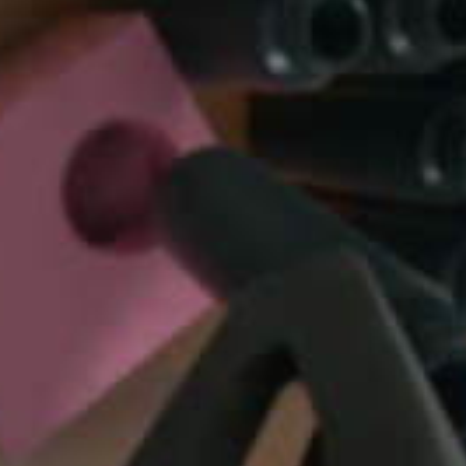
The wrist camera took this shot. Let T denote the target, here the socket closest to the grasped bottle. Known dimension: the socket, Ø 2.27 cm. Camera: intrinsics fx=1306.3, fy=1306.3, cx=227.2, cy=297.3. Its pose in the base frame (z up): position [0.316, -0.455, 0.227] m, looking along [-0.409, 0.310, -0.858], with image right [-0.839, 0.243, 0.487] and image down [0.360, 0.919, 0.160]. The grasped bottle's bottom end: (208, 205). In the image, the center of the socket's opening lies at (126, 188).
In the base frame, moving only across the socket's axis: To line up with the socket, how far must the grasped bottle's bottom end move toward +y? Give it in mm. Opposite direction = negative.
0.0

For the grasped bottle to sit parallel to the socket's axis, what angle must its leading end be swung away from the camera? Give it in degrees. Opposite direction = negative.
-1

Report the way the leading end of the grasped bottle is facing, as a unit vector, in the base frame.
[-0.14, -0.19, -0.97]

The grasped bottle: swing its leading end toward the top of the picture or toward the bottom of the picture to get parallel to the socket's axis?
Down

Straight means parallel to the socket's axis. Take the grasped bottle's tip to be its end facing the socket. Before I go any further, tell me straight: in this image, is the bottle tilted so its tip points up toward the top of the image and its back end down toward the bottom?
Yes

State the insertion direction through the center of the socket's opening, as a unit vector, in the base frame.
[0.00, 0.00, -1.00]
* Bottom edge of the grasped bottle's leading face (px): (188, 265)
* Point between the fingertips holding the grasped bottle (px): (348, 318)
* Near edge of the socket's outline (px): (62, 174)
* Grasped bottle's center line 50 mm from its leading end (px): (381, 349)
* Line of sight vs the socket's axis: 25°
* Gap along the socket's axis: 28.4 mm
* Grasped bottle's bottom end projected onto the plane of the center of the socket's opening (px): (125, 188)
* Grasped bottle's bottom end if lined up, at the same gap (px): (208, 205)
